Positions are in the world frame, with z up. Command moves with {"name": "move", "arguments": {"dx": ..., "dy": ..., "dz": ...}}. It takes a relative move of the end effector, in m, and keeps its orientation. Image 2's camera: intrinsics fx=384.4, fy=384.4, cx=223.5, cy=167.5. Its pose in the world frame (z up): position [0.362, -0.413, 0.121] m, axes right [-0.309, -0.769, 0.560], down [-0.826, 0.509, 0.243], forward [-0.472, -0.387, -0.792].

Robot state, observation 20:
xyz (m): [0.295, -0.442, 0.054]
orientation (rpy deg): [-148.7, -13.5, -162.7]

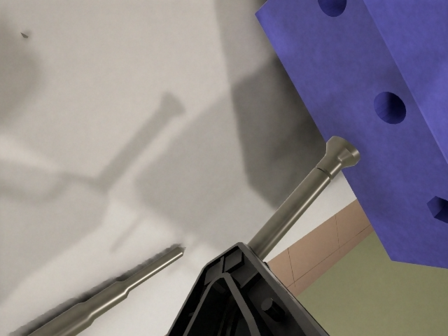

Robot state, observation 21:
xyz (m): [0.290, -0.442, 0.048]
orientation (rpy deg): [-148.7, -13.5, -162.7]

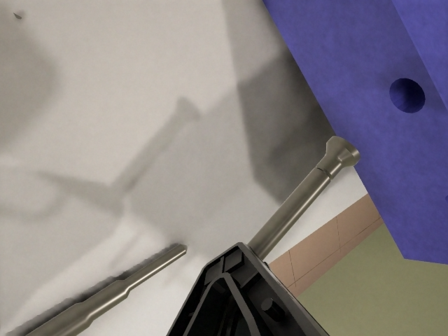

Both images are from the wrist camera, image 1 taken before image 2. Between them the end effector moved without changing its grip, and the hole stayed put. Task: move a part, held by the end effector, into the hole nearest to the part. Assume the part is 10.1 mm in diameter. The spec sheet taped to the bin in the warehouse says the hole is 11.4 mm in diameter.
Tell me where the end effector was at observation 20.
[0.295, -0.442, 0.054]
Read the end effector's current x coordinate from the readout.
0.290
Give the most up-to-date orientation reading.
[-148.7, -13.5, -162.7]
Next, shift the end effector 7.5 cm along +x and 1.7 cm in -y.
{"name": "move", "arguments": {"dx": 0.075, "dy": -0.017, "dz": 0.000}}
